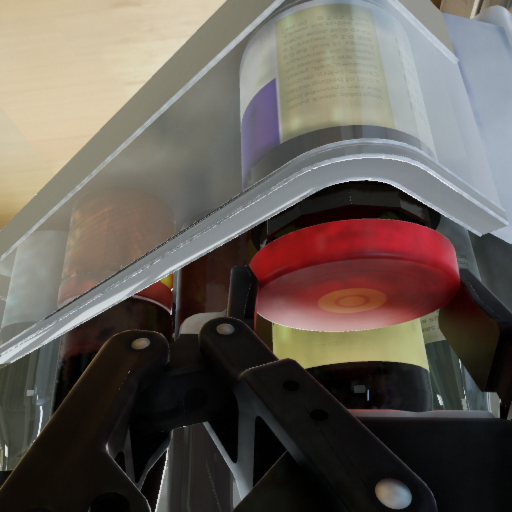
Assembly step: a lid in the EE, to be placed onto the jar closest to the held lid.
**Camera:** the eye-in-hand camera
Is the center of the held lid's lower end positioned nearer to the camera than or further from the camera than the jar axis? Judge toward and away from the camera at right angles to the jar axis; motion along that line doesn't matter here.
nearer

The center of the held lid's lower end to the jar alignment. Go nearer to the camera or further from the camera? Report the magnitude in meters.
further, 0.0061 m

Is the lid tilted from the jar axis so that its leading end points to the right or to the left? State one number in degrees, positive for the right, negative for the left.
1
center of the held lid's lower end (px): [348, 268]
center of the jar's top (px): [346, 251]
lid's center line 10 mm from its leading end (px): [351, 298]
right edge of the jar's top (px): [435, 241]
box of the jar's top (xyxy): [261, 206, 434, 284]
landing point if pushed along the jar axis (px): [345, 243]
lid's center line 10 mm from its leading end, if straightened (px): [352, 298]
